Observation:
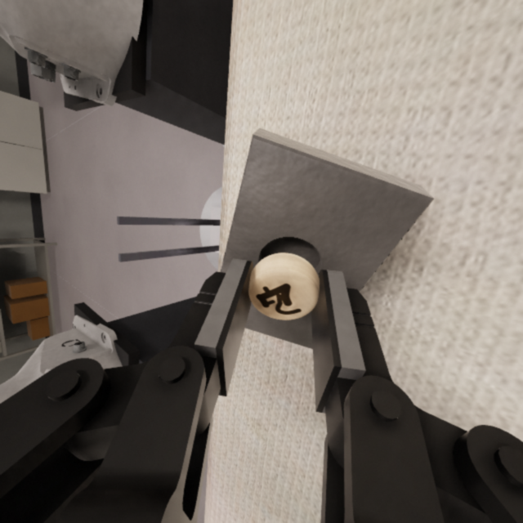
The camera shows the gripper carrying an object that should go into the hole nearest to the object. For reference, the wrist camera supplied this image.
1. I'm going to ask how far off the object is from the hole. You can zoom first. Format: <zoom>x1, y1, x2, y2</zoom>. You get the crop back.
<zoom>210, 170, 360, 320</zoom>
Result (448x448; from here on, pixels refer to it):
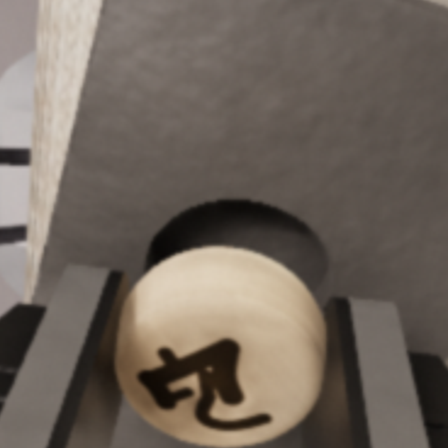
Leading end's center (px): (222, 320)
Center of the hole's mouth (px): (236, 280)
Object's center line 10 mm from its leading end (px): (217, 375)
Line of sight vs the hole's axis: 38°
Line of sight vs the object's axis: 40°
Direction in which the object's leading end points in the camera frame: [0.13, -0.58, 0.80]
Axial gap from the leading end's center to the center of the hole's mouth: 11.5 mm
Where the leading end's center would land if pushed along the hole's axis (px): (228, 265)
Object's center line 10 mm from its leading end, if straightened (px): (215, 376)
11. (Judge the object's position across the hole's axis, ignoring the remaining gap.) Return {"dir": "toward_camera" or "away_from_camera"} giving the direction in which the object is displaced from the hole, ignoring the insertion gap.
{"dir": "toward_camera"}
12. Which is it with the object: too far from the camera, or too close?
Too close to the camera, 2.3 mm.
